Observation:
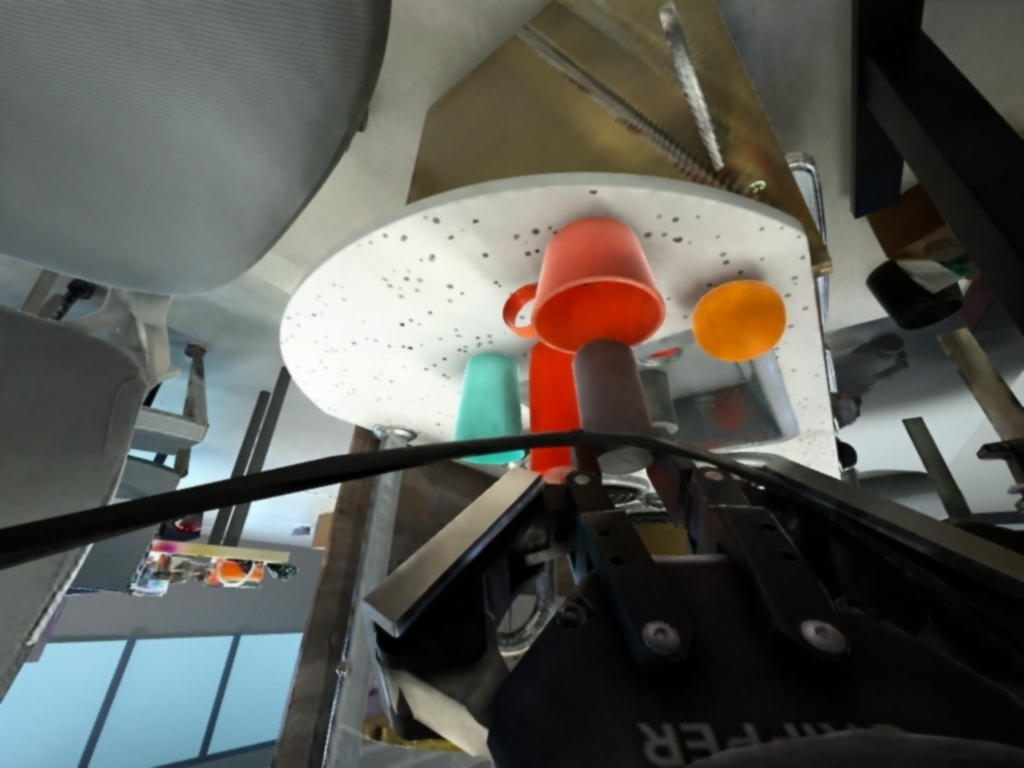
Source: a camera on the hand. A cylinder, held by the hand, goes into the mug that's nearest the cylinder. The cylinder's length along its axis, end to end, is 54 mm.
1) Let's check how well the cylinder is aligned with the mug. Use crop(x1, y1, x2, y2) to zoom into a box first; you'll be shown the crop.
crop(440, 240, 730, 530)
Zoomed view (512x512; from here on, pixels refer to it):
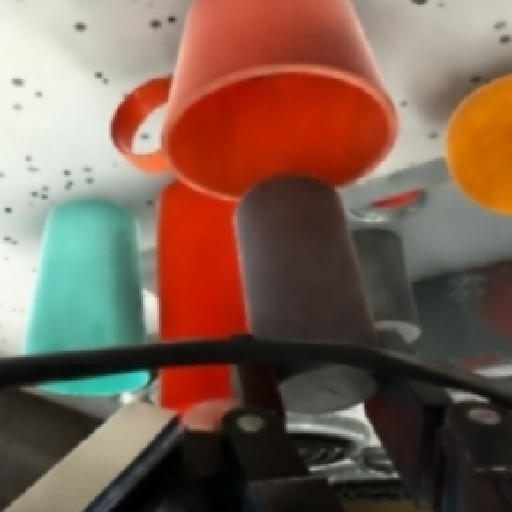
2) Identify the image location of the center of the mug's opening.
[276, 144]
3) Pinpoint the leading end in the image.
[285, 202]
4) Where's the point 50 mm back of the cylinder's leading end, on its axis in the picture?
[319, 375]
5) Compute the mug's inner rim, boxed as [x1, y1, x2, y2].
[168, 71, 387, 200]
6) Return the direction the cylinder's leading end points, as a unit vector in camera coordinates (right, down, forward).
[-0.02, -0.79, 0.61]
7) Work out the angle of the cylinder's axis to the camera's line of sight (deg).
50°
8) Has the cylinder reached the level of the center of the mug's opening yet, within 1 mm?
no
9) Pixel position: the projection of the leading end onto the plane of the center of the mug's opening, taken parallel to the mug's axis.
[282, 171]
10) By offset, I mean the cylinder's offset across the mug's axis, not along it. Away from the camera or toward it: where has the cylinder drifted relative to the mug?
Away from it
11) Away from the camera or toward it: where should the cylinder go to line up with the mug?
Toward it
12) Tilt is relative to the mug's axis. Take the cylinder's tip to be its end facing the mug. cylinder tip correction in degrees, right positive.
5
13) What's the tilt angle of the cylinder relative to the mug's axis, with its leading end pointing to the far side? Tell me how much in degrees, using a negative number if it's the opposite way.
9
